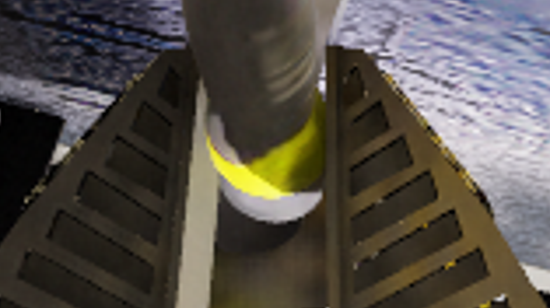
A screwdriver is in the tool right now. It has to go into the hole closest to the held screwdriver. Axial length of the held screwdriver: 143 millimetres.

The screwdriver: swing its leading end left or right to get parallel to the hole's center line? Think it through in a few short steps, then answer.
Leading end at (273, 171)
30 mm back along its center line: (262, 89)
If it were straight, that would be at (287, 96)
The difference has a component of 24.9 px left
At about 9.16 px/mm, that's 24.9 / 9.16 = 2.7 mm
Its rear end leans asin(2.7 / 30) = 5° that way, so its leading end points right
Final answer: Left
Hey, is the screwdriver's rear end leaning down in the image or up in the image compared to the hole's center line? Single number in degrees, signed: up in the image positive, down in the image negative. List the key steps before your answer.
Leading end at (273, 171)
30 mm back along its center line: (262, 89)
If it were straight, that would be at (287, 96)
The difference has a component of 6.5 px up in the image
At about 8.76 px/mm, that's 6.5 / 8.76 = 0.7 mm
Its rear end leans asin(0.7 / 30) = 1° that way, so its leading end points down in the image
Final answer: 1
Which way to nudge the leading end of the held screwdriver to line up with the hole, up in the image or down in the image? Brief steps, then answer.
Leading end at (273, 171), hole at (245, 190)
Gap along the axis ≈ 1.0 mm
Pushed straight in, it lands at (273, 173)
Its miss has a component of 17.9 px up in the image
Scale that way ≈ 7.45 px/mm
Offset = 17.9 / 7.45 = 2.4 mm
Final answer: Down
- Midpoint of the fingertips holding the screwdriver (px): (269, 104)
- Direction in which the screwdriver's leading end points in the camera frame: [-0.02, 0.52, 0.86]
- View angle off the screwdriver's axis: 17°
